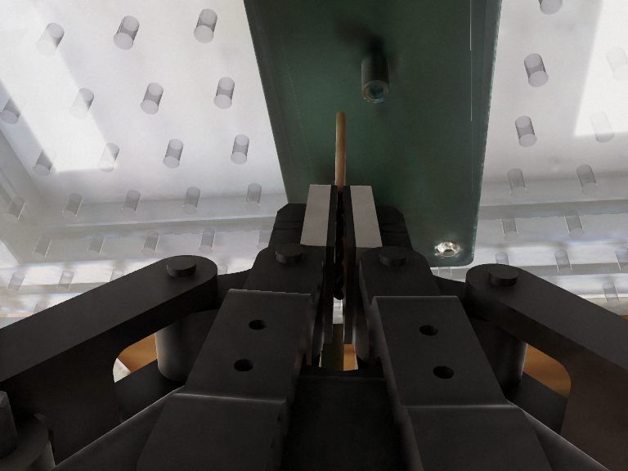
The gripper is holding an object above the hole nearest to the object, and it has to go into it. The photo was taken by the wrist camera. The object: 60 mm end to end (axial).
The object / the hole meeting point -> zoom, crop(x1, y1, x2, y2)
crop(240, 40, 400, 200)
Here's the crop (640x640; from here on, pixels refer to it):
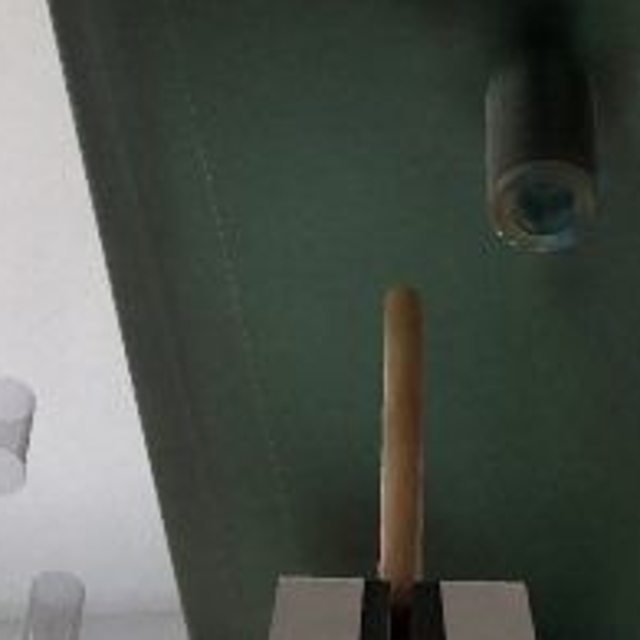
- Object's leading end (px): [404, 297]
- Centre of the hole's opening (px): [544, 209]
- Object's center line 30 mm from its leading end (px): [399, 621]
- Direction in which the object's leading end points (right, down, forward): [0.04, -0.77, 0.64]
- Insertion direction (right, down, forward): [0.04, -0.76, 0.65]
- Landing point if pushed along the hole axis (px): [407, 190]
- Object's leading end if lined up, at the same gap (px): [548, 317]
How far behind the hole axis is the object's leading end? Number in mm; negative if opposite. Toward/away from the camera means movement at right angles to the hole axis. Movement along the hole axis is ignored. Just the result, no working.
-1.9
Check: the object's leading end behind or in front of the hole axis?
In front
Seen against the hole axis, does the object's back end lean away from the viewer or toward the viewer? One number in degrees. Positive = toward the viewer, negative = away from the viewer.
-0.7
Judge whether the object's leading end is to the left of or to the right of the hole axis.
Left
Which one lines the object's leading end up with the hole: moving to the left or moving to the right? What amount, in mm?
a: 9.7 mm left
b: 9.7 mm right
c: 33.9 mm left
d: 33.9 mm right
b
